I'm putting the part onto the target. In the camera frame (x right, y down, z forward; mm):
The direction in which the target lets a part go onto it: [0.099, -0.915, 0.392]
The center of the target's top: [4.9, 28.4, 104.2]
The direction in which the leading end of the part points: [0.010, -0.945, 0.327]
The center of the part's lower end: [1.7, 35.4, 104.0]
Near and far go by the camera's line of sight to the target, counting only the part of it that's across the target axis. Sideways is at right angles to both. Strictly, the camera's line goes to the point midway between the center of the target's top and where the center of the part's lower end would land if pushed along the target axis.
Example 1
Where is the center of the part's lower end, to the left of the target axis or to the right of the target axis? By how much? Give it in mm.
left, 2.6 mm
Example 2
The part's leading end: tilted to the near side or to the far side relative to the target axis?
near side
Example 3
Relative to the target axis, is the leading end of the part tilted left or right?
left
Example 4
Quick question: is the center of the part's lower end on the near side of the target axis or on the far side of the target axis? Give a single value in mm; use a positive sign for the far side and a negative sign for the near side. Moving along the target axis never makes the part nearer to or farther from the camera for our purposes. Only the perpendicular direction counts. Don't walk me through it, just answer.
+2.6
